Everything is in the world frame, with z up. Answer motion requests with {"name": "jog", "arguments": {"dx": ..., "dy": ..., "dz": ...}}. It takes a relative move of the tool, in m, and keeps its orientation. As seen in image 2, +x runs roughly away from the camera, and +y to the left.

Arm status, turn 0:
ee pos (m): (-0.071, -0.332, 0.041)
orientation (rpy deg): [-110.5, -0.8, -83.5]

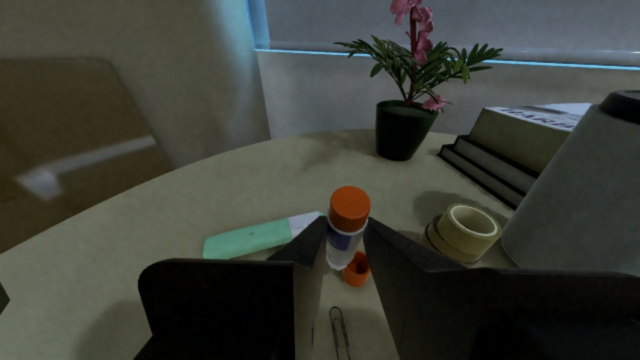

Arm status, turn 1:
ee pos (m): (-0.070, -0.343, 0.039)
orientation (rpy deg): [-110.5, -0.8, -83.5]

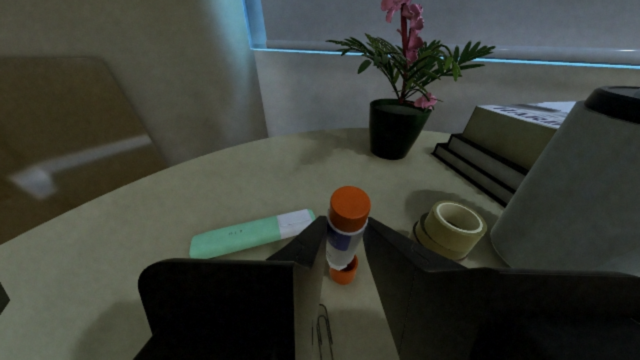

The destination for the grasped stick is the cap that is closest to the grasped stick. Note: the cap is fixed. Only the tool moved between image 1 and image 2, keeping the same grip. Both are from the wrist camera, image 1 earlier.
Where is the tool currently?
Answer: (-0.070, -0.343, 0.039)
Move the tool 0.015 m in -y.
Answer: {"name": "jog", "arguments": {"dx": 0.000, "dy": -0.015, "dz": 0.000}}
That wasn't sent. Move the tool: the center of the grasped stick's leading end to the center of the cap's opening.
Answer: {"name": "jog", "arguments": {"dx": 0.002, "dy": -0.005, "dz": -0.004}}
